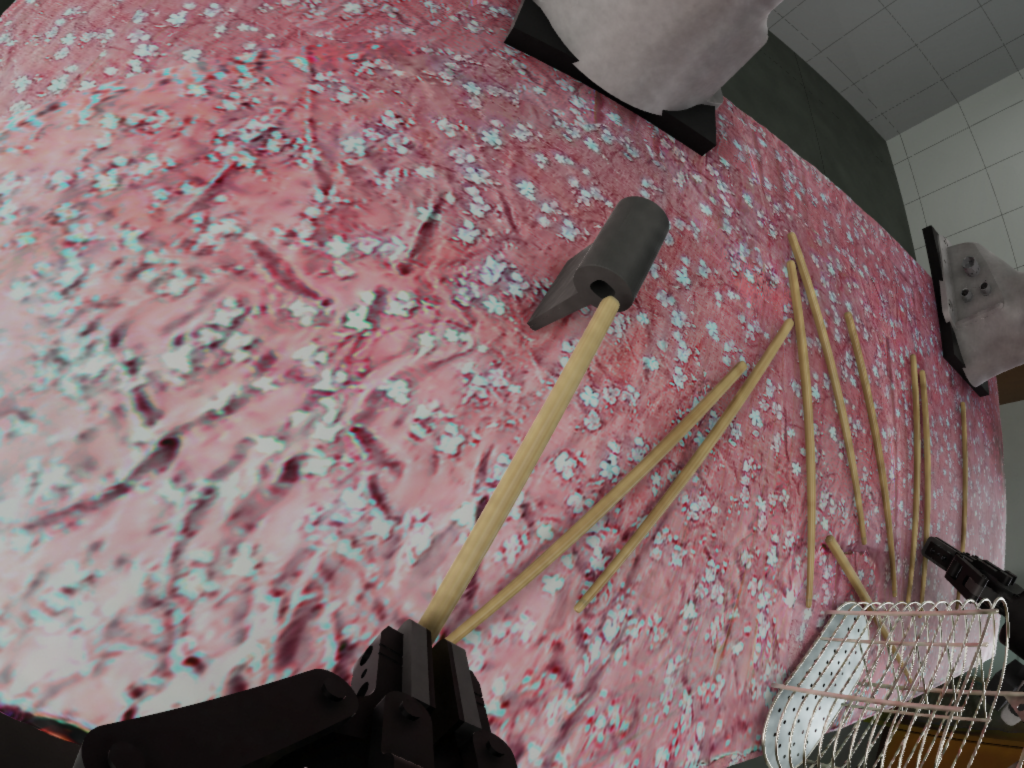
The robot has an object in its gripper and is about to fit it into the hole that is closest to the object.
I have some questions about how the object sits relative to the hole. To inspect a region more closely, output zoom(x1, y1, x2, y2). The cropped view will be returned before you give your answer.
zoom(560, 230, 690, 360)
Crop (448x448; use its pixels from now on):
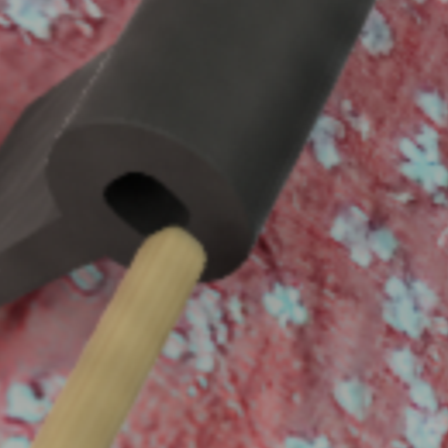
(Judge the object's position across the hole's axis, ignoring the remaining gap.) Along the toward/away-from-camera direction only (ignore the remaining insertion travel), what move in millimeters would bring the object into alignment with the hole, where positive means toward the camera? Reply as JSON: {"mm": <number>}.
{"mm": -9}
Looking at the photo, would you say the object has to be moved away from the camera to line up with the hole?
Yes
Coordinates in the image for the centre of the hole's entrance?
(146, 206)
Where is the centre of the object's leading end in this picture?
(181, 240)
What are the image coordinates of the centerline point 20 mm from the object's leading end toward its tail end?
(111, 370)
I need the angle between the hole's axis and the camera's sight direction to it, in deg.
53 degrees
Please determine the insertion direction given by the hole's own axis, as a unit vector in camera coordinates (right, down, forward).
[0.48, -0.78, 0.40]
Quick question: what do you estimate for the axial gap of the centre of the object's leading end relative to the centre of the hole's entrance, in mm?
9 mm
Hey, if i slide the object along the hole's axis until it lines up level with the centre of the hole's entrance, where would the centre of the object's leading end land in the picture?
(209, 188)
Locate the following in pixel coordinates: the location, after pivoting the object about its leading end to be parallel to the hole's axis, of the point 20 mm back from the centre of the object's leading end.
(110, 370)
